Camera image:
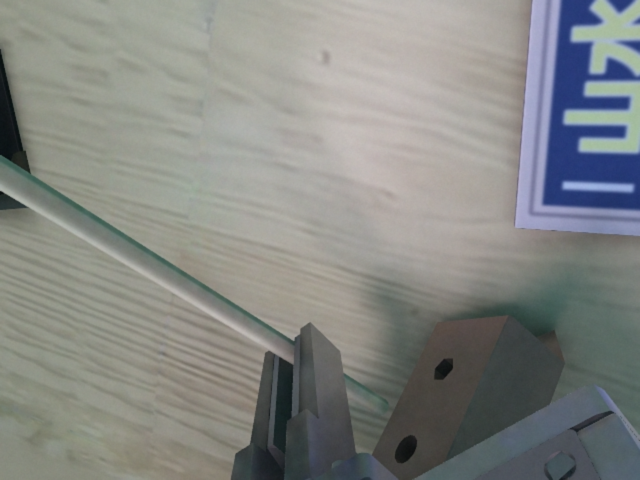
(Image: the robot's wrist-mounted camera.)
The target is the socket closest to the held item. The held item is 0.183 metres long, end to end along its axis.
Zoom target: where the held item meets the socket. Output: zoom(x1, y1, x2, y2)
zoom(320, 310, 490, 480)
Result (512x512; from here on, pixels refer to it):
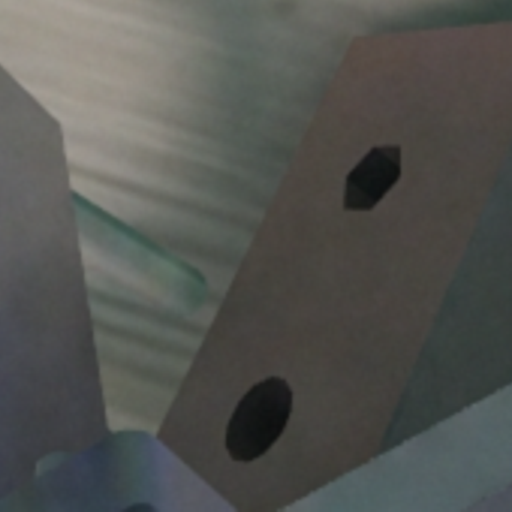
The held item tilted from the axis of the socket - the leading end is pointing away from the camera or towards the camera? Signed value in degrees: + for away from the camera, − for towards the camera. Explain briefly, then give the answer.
If it were straight, the held item would be seen about 61° from end-on
It's seen about 38° from end-on
Its back end leans 61 - 38 = 23° towards the camera, so its leading end points away from the camera
So: 23
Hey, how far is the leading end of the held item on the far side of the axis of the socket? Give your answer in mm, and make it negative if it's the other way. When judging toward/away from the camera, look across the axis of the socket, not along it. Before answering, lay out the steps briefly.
Leading end at (188, 294), socket at (258, 418)
Gap along the axis ≈ 12.2 mm
Pushed straight in, it lands at (258, 347)
Its miss has a component of 39.3 px away from the camera
Scale that way ≈ 4.59 px/mm
Offset = 39.3 / 4.59 = 8.6 mm
So: 8.6
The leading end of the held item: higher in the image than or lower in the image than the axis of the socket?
Higher
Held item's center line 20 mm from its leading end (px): (95, 237)
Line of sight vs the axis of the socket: 57°
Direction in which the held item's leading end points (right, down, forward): [0.60, 0.50, 0.62]
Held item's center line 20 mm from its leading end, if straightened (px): (68, 204)
